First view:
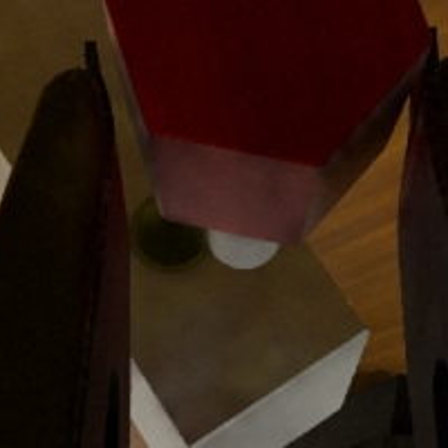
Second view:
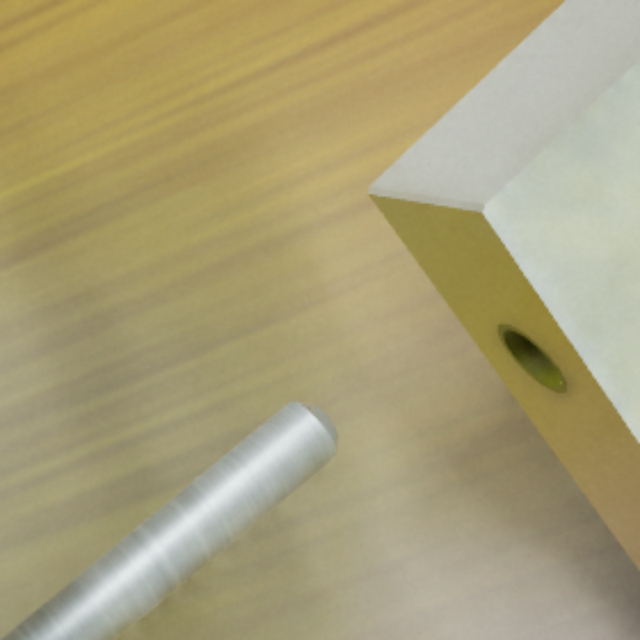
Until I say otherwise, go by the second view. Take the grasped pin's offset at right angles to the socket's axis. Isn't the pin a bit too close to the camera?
Yes
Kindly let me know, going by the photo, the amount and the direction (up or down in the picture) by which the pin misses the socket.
Up, 11 mm
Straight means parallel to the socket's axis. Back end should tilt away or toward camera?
away
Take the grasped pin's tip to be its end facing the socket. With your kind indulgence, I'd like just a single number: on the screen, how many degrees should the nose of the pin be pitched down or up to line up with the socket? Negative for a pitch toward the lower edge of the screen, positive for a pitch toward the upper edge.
+3°
